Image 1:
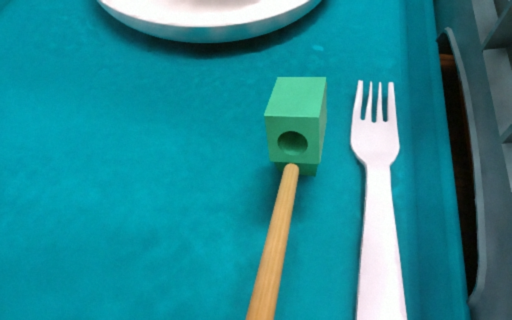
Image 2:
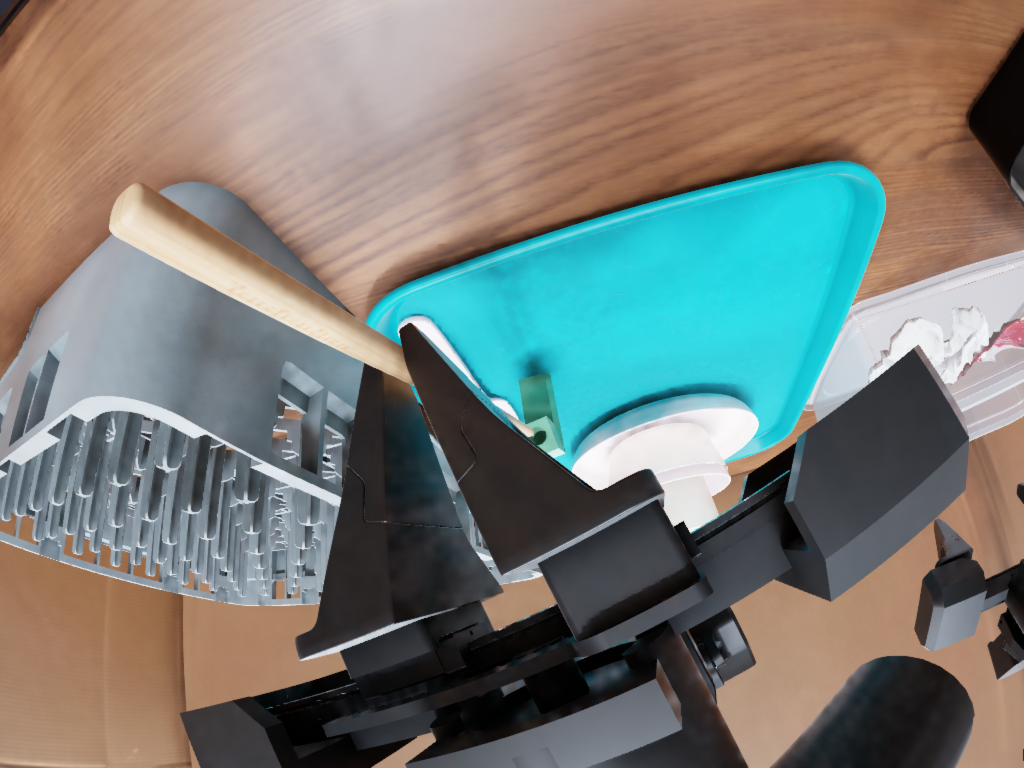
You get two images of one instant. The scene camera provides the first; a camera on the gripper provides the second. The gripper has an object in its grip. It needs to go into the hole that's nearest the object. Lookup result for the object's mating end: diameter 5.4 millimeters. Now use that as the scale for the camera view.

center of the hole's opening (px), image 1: (292, 143)
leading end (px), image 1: (292, 167)
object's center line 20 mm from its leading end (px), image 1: (282, 210)
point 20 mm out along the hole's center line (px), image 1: (282, 181)
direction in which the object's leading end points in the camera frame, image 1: [0.20, -0.62, 0.76]
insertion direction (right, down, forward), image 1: [0.22, -0.64, 0.74]
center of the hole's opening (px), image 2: (537, 436)
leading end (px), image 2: (529, 432)
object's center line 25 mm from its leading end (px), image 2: (519, 426)
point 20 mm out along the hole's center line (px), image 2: (530, 430)
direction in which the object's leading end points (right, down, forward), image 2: [0.25, 0.21, 0.95]
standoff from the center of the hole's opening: 11.9 mm
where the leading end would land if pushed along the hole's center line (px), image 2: (534, 435)
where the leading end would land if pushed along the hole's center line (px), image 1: (297, 145)
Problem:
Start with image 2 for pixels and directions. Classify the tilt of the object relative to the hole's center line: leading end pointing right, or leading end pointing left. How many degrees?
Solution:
right, 0.4 deg
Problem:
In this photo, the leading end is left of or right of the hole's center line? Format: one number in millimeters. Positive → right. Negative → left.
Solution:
-1.9
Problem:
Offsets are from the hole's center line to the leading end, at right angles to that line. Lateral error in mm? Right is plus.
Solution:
-1.9 mm
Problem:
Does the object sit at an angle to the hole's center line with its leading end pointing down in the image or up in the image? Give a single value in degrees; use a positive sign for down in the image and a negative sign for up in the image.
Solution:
-2.1
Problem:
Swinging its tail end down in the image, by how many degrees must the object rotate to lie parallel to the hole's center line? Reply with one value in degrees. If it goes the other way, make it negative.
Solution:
-2.1
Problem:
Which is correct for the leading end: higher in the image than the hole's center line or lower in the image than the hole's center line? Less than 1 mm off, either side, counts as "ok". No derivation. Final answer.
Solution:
ok
